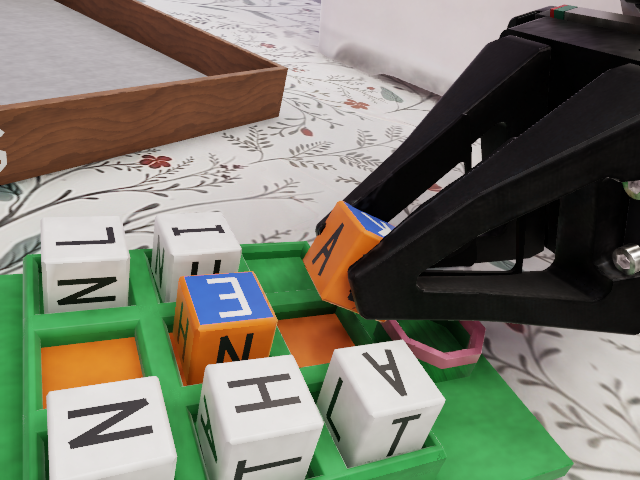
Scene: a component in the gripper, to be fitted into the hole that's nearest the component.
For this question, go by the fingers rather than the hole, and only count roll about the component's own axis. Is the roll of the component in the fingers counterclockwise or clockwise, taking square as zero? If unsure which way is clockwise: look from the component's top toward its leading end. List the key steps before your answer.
Across its leading end, its midline runs from (309, 279) to (371, 304)
Square in the fingers, that would run from (310, 282) to (370, 302)
So it's rolled about 6° clockwise
Answer: clockwise

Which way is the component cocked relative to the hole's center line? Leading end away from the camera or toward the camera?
toward

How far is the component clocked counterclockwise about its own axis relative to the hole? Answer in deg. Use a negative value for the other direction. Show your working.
Across its leading end, its midline runs from (309, 279) to (371, 304)
Matched to the hole, that would run from (311, 284) to (368, 300)
So it's rolled about 12° clockwise
Answer: -12

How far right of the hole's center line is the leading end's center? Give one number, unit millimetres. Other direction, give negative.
+2.2

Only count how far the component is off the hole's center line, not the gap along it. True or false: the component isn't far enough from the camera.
True

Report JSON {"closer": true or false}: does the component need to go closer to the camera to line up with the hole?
{"closer": false}
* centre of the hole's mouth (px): (321, 329)
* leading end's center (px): (341, 292)
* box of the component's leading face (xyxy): [299, 261, 385, 325]
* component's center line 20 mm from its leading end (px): (382, 228)
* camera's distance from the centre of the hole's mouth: 15.6 cm
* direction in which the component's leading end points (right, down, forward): [-0.50, 0.83, 0.26]
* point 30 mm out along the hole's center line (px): (348, 241)
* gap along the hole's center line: 16.5 mm
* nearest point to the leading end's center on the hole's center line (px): (335, 283)
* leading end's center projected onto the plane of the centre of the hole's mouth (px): (326, 338)
